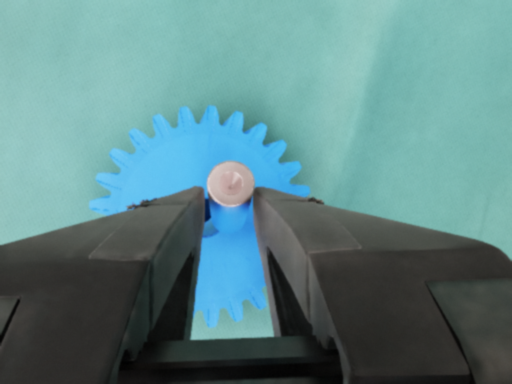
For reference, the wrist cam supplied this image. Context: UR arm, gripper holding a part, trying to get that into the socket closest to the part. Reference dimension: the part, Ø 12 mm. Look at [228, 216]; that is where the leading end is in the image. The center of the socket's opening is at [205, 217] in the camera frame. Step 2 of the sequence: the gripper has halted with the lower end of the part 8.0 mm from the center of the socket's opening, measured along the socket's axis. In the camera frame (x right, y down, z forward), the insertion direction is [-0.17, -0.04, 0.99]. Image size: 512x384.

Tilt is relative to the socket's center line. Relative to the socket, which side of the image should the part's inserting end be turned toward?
Left

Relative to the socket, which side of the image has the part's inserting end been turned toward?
Right

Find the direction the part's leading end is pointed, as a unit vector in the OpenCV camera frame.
[-0.07, 0.22, 0.97]

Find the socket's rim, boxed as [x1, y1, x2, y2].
[186, 198, 223, 236]

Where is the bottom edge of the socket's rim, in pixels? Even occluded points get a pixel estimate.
[205, 236]

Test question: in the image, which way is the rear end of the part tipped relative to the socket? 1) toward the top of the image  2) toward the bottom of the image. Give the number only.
1

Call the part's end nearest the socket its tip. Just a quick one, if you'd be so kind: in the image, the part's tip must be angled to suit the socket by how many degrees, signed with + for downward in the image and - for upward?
-15°

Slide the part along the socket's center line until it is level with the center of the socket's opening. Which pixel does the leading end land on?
[226, 214]

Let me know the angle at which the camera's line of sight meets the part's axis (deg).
10

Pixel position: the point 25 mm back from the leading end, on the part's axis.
[229, 202]

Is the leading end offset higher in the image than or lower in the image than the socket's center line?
higher
